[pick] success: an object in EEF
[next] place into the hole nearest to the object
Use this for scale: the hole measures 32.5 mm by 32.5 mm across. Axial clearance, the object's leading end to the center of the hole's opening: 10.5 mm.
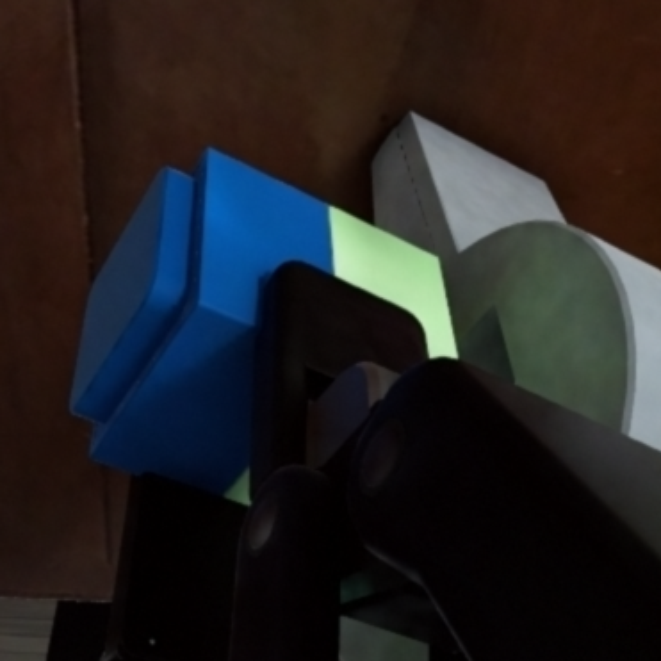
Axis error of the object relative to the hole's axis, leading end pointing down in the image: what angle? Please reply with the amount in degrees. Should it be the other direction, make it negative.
0.0
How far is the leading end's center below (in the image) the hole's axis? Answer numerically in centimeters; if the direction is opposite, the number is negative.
-0.35
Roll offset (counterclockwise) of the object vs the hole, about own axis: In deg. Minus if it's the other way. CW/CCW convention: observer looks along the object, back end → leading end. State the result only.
-1.3
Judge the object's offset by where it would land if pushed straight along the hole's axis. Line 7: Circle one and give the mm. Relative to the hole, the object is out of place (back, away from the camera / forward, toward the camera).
Back, away from the camera, 2.6 mm
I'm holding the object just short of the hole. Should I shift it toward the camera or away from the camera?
I should shift it toward the camera.
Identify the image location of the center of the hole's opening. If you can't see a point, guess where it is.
[443, 448]
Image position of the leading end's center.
[386, 399]
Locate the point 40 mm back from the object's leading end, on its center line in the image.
[136, 297]
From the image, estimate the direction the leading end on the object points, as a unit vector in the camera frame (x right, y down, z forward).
[0.87, 0.34, 0.35]
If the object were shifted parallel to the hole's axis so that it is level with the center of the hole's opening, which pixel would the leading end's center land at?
[444, 422]
